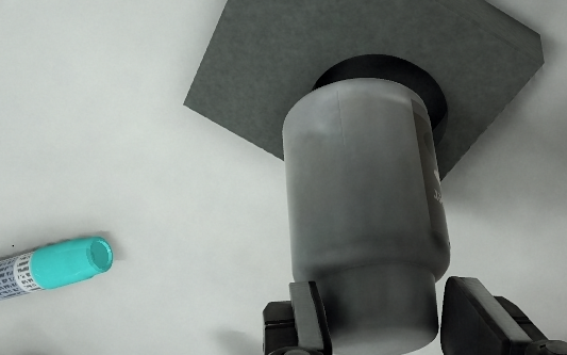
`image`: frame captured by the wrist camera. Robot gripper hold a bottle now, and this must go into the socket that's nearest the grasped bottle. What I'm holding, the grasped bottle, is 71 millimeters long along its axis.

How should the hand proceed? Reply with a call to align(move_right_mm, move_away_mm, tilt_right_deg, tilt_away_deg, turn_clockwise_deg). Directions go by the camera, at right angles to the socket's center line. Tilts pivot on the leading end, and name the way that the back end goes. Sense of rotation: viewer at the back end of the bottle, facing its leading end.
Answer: align(6.2, 2.5, -18, -20, 0)
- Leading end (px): (353, 121)
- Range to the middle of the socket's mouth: 21.4 cm
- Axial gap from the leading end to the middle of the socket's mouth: 10.3 mm
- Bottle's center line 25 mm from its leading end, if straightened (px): (340, 165)
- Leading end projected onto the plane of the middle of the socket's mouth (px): (358, 105)
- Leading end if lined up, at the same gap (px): (370, 133)
